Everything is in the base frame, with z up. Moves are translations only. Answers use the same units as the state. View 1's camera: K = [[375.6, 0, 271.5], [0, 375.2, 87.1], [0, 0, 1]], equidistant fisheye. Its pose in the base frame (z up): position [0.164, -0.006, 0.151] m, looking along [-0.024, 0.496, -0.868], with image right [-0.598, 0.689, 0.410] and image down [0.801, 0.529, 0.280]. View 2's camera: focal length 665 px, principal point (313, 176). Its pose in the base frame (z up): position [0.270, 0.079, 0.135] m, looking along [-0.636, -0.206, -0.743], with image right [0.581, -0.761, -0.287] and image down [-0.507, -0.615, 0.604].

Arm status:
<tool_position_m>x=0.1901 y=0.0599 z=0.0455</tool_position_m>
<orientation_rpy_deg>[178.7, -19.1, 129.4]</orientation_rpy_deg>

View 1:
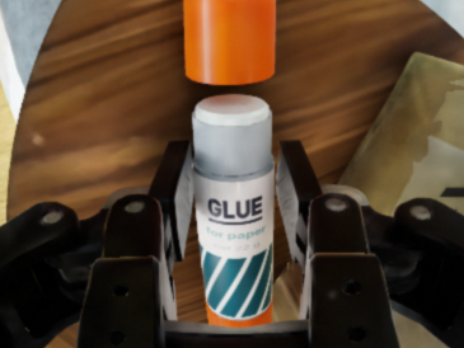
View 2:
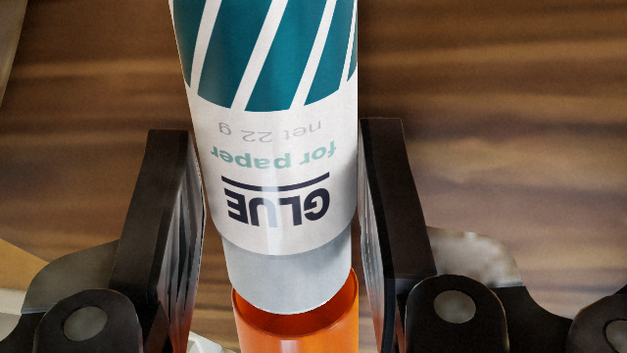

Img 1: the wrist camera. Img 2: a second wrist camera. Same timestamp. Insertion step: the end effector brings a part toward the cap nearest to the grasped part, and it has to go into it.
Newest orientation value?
[178.7, -19.1, 129.4]

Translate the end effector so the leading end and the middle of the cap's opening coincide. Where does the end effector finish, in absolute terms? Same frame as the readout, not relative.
x=0.1829 y=0.0550 z=0.0419
